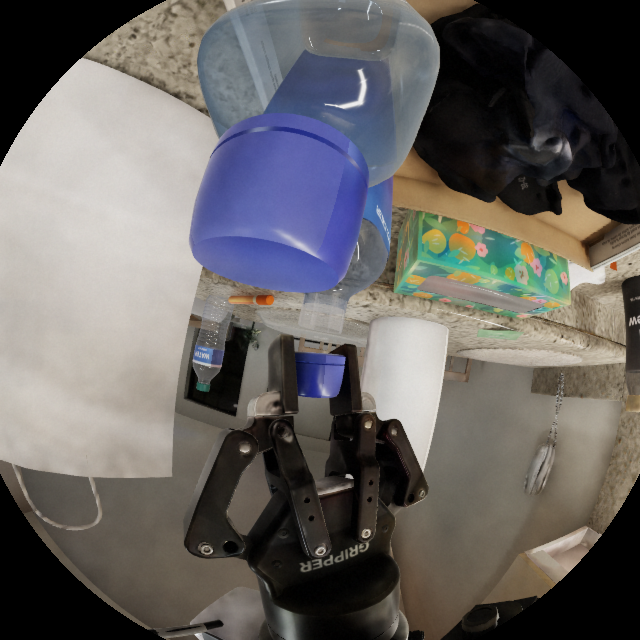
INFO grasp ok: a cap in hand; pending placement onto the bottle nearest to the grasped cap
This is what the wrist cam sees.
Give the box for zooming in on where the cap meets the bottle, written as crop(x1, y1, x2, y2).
crop(270, 300, 390, 420)
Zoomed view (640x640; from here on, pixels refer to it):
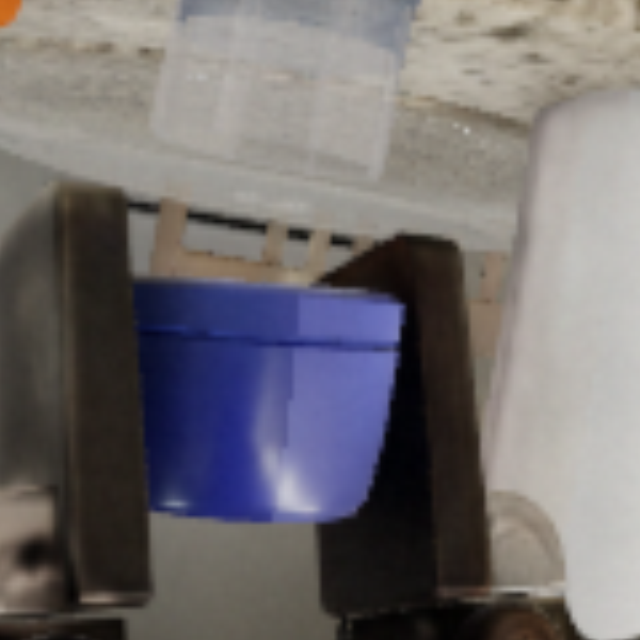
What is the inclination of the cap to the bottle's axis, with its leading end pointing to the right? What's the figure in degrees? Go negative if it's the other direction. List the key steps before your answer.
Leading end at (243, 285)
20 mm back along its center line: (228, 486)
If it were straight, that would be at (204, 482)
The difference has a component of 23.9 px to the right
At about 10.18 px/mm, that's 23.9 / 10.18 = 2.3 mm
Its back end leans asin(2.3 / 20) = 7° that way, so its leading end points to the left
Final answer: -7
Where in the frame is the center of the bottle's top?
(267, 153)
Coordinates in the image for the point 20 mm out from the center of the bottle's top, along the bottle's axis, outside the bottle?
(231, 340)
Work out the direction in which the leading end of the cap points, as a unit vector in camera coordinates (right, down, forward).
[0.07, -0.98, 0.17]
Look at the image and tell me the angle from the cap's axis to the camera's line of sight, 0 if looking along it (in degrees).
88
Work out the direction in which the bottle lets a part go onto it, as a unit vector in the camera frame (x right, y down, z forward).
[0.19, -0.97, 0.15]
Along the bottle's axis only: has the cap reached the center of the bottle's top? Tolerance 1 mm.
no
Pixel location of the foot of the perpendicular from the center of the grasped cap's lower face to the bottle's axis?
(242, 286)
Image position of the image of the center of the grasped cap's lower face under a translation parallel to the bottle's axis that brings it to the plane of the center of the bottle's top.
(270, 144)
